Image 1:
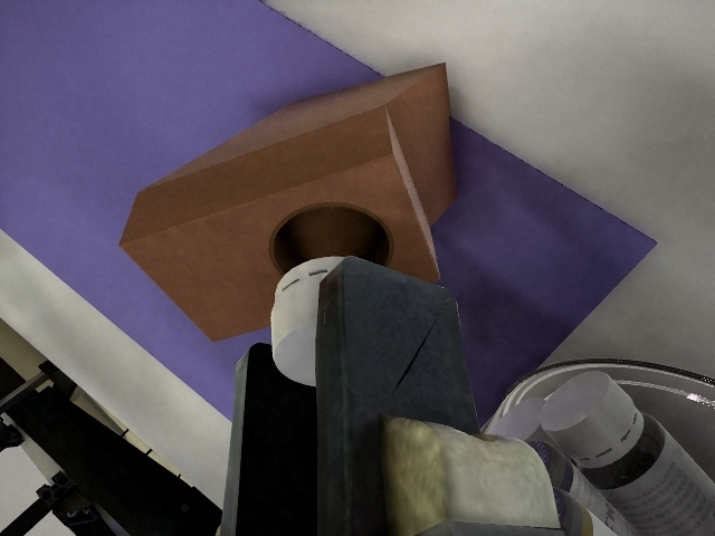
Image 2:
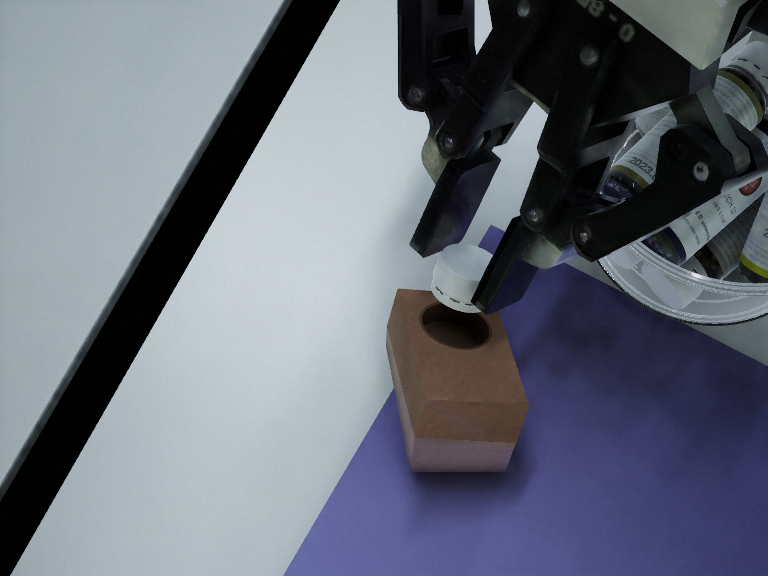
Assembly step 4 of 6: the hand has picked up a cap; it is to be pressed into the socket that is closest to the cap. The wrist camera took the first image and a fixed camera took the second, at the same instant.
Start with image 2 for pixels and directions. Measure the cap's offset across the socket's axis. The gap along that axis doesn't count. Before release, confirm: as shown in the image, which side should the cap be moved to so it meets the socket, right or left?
Right

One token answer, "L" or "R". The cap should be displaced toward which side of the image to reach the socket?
R

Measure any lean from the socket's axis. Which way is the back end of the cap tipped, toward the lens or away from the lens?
Away from the lens

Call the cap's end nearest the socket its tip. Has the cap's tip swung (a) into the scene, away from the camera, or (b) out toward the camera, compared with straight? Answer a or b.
b

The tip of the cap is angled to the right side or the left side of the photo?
It is angled to the left side.

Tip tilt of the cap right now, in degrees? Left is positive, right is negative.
+2°
